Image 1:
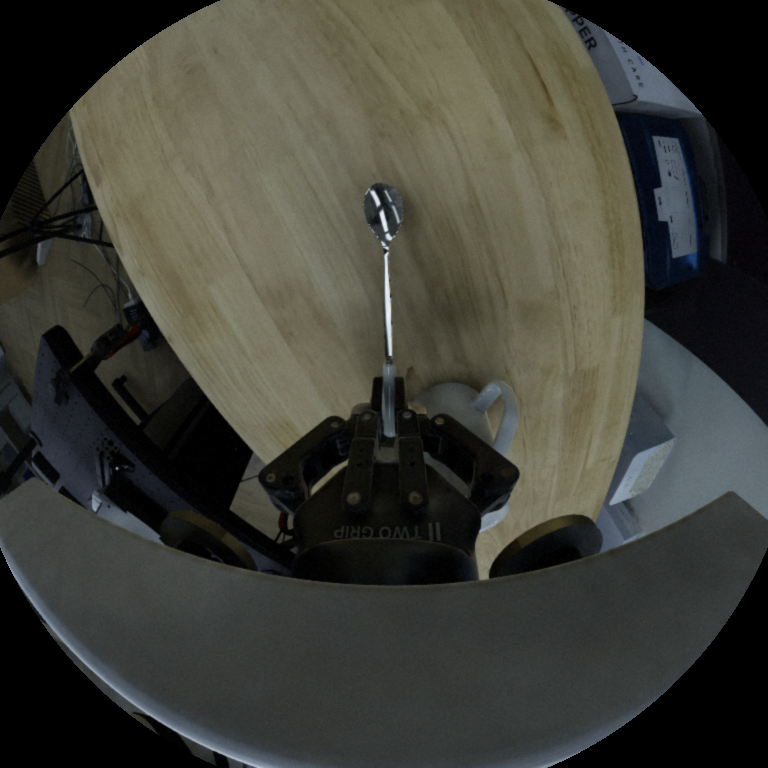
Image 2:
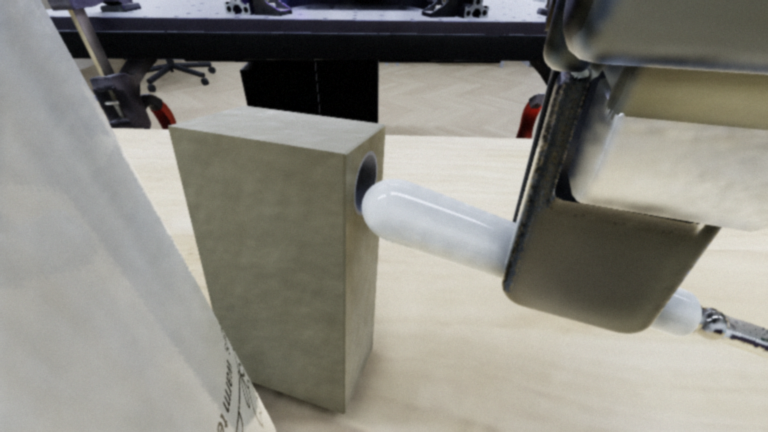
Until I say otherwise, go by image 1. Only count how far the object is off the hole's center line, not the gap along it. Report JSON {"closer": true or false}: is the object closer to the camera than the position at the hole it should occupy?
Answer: {"closer": true}

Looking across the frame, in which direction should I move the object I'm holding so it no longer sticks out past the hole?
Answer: To the left.

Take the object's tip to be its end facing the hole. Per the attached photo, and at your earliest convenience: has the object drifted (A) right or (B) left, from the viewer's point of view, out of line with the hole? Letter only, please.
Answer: A

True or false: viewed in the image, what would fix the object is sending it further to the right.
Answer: False

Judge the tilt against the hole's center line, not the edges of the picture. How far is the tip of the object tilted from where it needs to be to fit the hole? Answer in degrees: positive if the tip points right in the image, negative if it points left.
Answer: -6°

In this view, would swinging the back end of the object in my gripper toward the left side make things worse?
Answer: No

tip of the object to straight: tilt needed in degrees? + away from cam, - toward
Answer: +6°

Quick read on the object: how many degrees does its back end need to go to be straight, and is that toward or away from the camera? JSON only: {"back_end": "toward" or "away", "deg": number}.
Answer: {"back_end": "toward", "deg": 6}

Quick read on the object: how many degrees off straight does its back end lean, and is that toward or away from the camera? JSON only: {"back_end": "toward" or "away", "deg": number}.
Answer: {"back_end": "away", "deg": 6}
